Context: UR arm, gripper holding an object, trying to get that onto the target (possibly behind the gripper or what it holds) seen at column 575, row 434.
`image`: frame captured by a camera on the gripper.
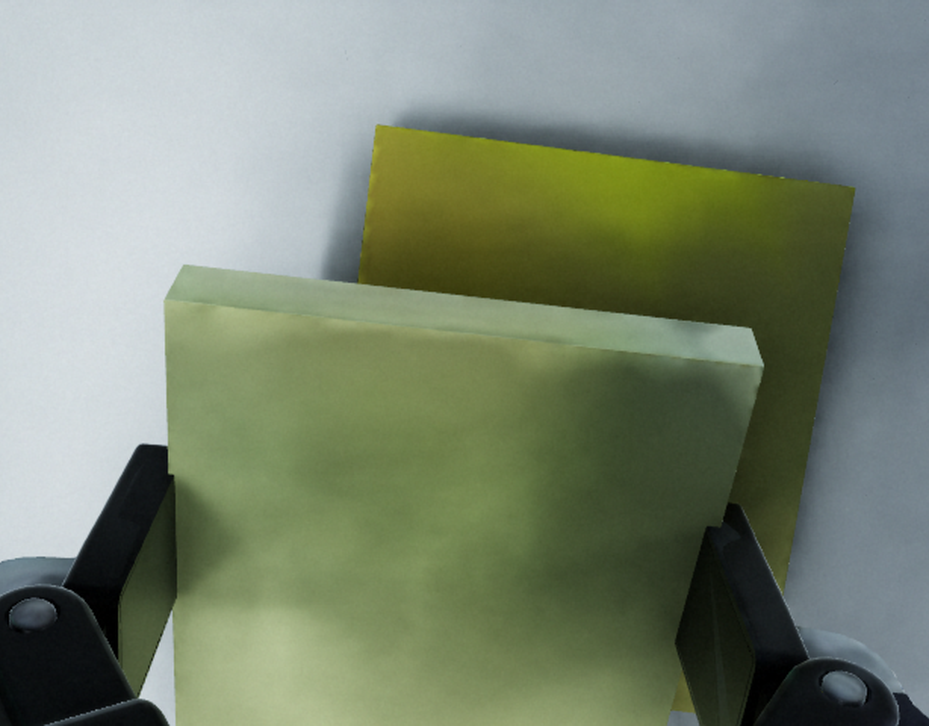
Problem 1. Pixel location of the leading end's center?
(443,522)
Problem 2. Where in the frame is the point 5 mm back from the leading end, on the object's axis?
(442,543)
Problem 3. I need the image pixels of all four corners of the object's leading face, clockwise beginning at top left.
(182,263), (758,328), (648,725), (184,680)
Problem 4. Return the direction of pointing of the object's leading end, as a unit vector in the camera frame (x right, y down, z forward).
[0.01, -0.50, 0.87]
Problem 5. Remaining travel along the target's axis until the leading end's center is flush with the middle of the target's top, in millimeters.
Unclear from nearly end-on: roughly 4 to 23 mm. A look from the side would settle it.
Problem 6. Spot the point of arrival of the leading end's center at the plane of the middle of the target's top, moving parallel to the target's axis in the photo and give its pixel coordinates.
(446,492)
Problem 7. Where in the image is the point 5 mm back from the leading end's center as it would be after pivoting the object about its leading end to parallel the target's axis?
(442,531)
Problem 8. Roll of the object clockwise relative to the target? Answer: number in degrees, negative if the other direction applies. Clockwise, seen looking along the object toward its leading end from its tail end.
0
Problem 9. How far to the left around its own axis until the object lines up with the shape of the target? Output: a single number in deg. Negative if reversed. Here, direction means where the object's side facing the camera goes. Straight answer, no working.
0
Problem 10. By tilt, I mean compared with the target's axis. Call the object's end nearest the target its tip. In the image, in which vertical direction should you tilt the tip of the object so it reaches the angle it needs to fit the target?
Down
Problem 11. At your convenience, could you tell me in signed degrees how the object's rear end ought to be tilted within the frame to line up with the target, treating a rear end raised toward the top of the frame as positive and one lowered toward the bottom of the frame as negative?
+21°
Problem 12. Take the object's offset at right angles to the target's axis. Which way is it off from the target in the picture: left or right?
Left
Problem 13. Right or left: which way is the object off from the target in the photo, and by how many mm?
Left, 21.1 mm
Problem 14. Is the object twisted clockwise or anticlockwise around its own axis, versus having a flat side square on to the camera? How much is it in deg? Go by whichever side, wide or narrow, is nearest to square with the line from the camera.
4° clockwise
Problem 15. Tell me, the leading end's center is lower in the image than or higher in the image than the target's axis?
lower
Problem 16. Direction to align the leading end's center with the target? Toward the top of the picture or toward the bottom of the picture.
up
